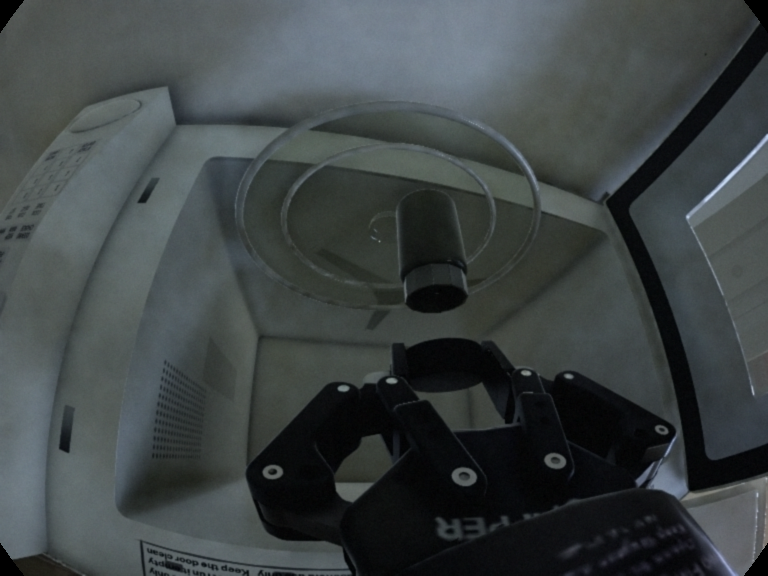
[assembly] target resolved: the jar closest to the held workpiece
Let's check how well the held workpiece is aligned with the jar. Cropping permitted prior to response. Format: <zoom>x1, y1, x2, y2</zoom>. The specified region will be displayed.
<zoom>370, 230, 540, 400</zoom>
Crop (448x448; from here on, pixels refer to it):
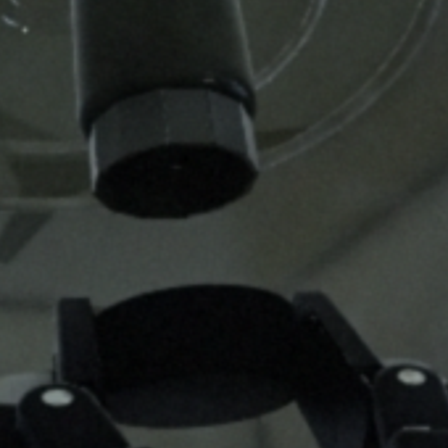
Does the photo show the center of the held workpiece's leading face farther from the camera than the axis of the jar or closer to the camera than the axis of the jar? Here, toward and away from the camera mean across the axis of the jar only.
closer
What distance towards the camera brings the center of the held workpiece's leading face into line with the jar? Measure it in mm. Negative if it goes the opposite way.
-3
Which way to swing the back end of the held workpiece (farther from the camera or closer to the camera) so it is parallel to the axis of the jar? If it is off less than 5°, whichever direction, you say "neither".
neither
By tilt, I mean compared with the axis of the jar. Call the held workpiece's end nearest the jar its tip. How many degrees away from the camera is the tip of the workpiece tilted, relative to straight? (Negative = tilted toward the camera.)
3°
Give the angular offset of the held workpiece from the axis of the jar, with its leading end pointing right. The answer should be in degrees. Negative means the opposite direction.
0
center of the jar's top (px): (176, 184)
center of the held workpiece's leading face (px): (191, 322)
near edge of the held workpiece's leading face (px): (187, 281)
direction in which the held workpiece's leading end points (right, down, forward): [0.00, -0.84, 0.54]
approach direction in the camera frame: [-0.02, -0.87, 0.49]
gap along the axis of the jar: 33 mm
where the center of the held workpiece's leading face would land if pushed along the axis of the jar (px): (177, 178)
